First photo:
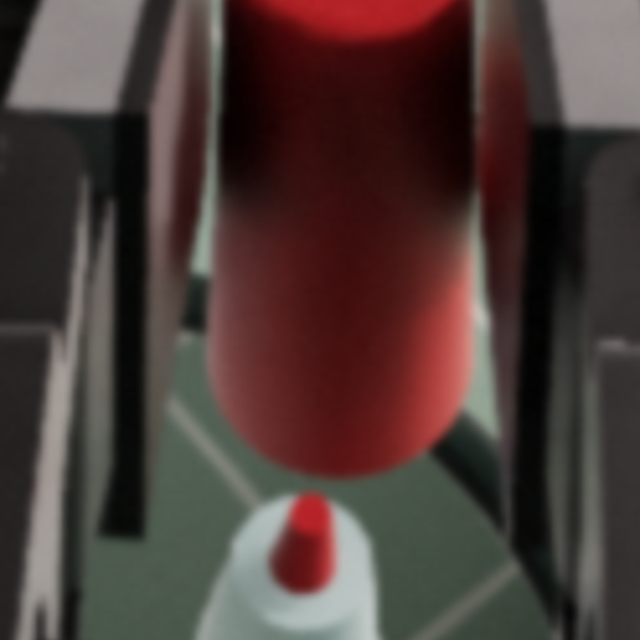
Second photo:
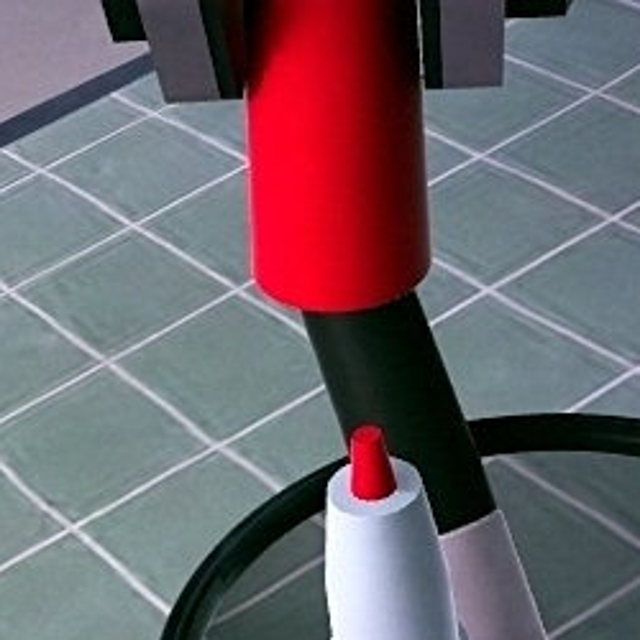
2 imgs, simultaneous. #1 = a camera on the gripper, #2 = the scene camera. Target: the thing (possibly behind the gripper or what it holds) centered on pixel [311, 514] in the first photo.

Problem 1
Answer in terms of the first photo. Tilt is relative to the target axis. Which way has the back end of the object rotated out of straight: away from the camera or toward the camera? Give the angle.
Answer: Toward the camera, 3°
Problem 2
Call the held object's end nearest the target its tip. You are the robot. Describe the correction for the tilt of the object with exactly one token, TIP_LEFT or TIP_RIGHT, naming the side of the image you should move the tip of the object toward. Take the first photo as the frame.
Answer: TIP_LEFT
